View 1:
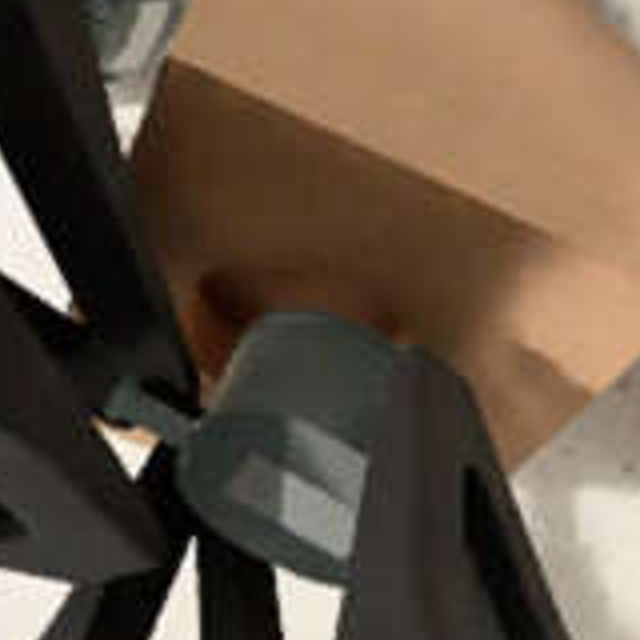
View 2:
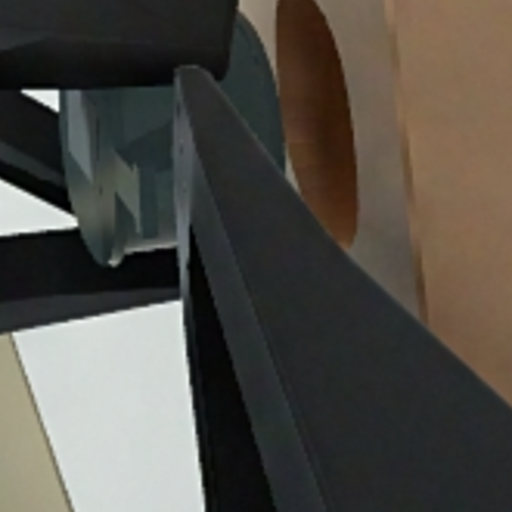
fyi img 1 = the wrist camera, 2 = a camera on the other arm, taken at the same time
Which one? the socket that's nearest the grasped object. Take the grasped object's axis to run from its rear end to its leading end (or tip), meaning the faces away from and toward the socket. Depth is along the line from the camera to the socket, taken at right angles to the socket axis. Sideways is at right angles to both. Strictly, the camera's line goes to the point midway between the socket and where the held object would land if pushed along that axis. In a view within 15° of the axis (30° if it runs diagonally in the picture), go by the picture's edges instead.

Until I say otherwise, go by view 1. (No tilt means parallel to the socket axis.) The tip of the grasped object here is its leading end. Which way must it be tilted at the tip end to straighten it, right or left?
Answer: left
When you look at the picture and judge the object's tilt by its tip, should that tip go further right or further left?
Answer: The tip should go further left.
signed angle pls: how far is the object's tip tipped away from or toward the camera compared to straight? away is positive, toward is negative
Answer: +2°
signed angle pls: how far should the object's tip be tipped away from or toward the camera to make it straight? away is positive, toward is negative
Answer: -2°
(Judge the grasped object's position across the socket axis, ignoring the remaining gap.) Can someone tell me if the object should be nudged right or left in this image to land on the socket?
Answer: It should be nudged left.
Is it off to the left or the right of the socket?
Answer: right
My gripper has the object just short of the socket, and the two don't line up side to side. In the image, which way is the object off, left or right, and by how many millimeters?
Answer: Right, 8 mm
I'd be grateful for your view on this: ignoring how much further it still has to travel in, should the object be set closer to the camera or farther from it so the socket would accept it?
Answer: closer
